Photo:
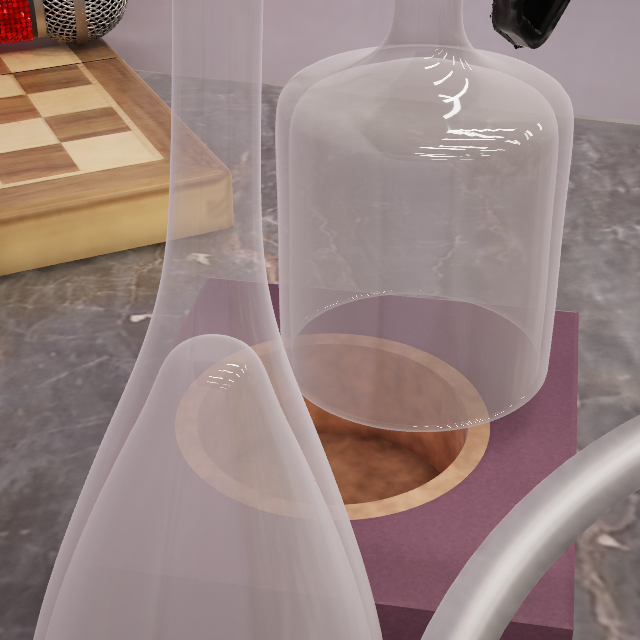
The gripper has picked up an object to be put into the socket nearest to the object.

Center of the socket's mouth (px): x=332, y=416

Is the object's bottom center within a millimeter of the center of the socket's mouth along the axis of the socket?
No

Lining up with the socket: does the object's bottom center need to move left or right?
Left

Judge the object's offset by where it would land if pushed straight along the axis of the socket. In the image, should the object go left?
Yes

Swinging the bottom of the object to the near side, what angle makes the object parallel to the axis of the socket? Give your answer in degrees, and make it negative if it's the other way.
-1
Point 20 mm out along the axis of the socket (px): x=332, y=351
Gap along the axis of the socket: 13.6 mm
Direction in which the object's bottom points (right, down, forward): [0.00, 0.86, 0.51]
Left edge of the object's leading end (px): x=281, y=352
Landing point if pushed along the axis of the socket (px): x=411, y=399

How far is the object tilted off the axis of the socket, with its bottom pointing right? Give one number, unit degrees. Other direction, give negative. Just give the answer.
0

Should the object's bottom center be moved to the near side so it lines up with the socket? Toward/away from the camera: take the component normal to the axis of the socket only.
Yes

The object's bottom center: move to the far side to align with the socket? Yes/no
No
